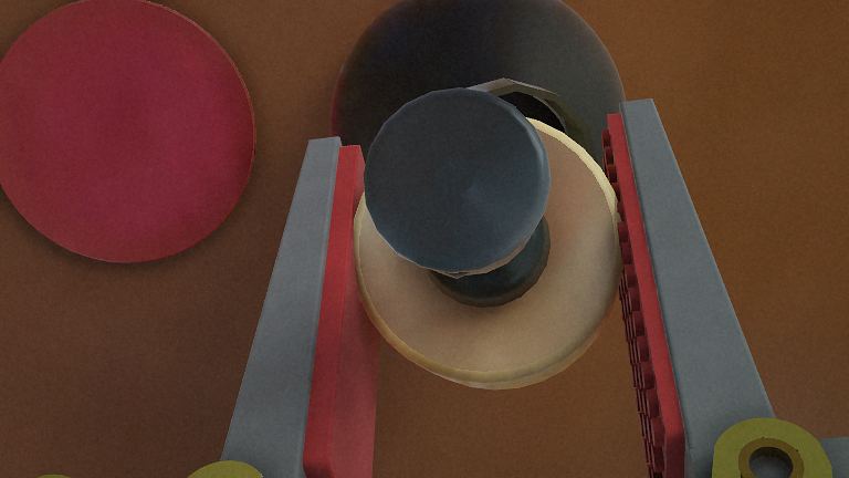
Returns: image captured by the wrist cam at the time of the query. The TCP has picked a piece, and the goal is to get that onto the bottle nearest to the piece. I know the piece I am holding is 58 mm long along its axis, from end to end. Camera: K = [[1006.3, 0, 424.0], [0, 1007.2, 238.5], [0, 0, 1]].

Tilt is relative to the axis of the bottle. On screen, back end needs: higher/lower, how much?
Lower, 23°
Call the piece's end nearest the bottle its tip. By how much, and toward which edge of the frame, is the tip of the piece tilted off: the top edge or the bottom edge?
23° toward the bottom edge
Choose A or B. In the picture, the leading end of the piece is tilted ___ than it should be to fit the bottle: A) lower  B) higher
A
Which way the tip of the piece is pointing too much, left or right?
It points too much to the right.
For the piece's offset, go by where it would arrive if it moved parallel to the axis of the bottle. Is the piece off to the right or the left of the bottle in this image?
The left
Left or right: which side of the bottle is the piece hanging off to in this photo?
left
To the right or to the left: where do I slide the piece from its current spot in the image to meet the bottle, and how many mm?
To the right, 7.4 mm
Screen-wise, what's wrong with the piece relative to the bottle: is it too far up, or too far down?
It's too far down on the screen.
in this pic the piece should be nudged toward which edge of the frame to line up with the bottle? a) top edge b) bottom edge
a
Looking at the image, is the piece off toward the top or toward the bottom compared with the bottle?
It's off toward the bottom of the image.
